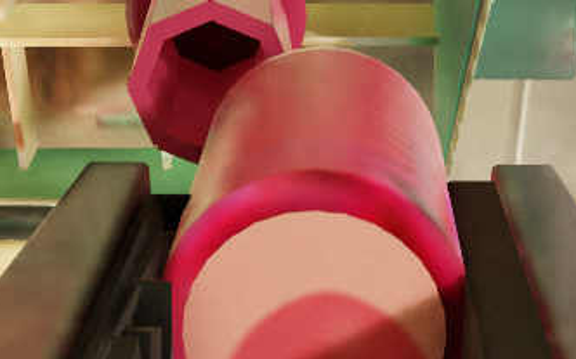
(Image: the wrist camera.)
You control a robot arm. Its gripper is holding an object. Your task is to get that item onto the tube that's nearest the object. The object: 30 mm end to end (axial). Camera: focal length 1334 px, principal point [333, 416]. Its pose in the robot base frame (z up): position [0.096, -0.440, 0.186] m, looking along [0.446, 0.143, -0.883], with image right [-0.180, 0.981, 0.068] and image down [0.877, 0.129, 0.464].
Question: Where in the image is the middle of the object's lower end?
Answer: [323, 163]
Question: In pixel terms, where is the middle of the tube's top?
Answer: [213, 87]
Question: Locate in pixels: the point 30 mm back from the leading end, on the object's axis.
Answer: [314, 335]
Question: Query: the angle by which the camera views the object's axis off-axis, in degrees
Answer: 17°
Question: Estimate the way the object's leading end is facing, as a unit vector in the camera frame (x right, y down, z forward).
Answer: [0.01, -0.47, 0.88]
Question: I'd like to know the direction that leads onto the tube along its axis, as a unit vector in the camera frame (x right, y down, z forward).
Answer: [-0.07, -0.46, 0.88]
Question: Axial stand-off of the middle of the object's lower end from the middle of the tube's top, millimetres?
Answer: Unclear when looking along the axis: probably 6 to 17 mm. A look from the side would help.
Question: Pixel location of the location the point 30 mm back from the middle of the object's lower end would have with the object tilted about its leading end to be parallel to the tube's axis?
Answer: [358, 333]
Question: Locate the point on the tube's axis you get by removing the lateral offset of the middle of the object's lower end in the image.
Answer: [212, 114]
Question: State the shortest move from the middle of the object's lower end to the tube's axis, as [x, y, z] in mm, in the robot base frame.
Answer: [-2.3, -8.4, 0.0]
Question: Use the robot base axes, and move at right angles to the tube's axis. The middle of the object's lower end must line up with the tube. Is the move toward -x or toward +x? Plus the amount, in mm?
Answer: -x, 2.3 mm
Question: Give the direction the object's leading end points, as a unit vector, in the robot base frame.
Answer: [-0.02, 0.07, -1.00]
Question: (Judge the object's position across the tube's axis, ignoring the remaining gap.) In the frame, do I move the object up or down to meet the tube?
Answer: up
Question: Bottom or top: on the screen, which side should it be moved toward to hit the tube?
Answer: top
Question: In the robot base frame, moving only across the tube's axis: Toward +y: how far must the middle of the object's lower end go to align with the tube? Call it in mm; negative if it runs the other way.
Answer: -8.4
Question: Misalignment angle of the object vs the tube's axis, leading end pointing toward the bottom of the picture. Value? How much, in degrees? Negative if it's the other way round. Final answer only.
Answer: 0
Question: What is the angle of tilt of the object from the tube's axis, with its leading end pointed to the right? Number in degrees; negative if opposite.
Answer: 4
